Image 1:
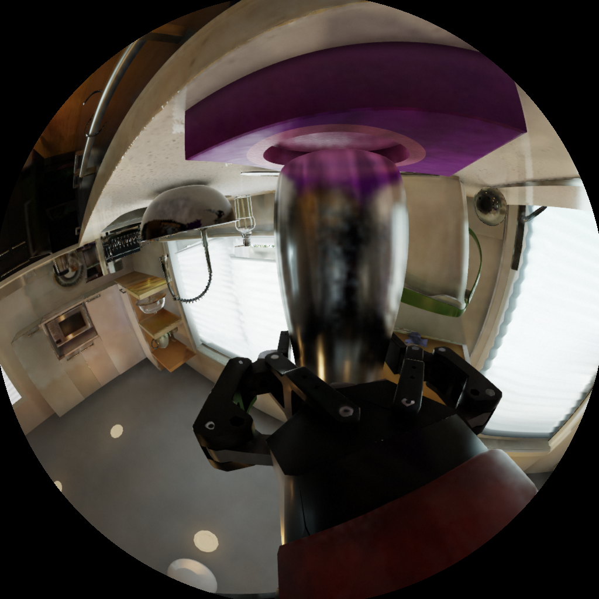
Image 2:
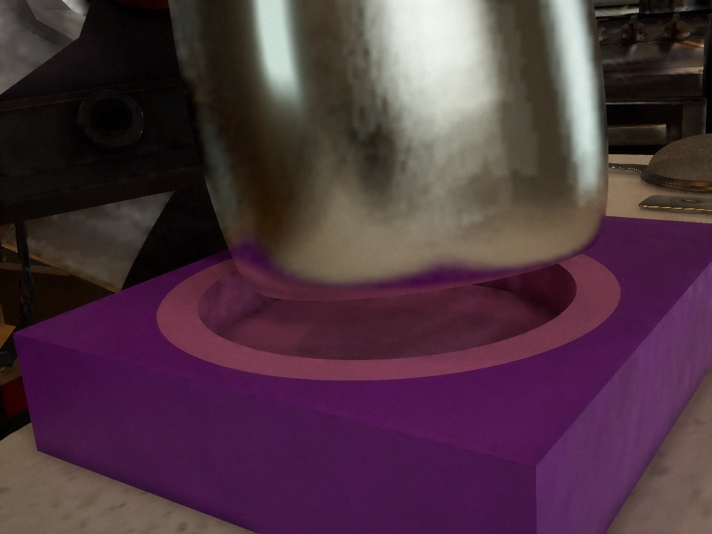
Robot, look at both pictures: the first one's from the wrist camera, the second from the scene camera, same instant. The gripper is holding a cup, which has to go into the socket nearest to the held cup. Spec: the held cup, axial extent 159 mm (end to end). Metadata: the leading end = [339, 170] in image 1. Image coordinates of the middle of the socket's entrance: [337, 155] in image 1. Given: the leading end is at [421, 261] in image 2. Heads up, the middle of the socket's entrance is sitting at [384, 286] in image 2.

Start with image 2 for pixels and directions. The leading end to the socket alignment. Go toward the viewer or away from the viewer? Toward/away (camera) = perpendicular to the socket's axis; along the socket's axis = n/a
away

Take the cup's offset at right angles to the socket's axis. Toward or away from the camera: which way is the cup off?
Toward the camera

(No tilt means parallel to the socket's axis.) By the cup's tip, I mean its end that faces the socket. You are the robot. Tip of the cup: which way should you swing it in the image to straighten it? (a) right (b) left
b

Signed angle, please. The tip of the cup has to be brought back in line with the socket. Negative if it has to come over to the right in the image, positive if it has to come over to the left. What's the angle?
4.8°

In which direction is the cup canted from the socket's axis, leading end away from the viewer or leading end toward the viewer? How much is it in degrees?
toward, 8.0°

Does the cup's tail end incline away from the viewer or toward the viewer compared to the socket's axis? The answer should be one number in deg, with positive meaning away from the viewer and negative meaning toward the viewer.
8.0
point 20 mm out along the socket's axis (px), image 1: [339, 186]
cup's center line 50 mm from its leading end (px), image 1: [343, 244]
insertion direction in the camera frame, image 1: [-0.06, -0.90, -0.42]
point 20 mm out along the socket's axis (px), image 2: [378, 203]
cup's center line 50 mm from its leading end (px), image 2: [387, 33]
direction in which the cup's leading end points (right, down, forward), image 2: [0.15, 0.98, 0.15]
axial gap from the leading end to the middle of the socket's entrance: 8.1 mm
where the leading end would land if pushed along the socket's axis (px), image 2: [423, 296]
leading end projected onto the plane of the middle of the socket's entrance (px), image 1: [338, 159]
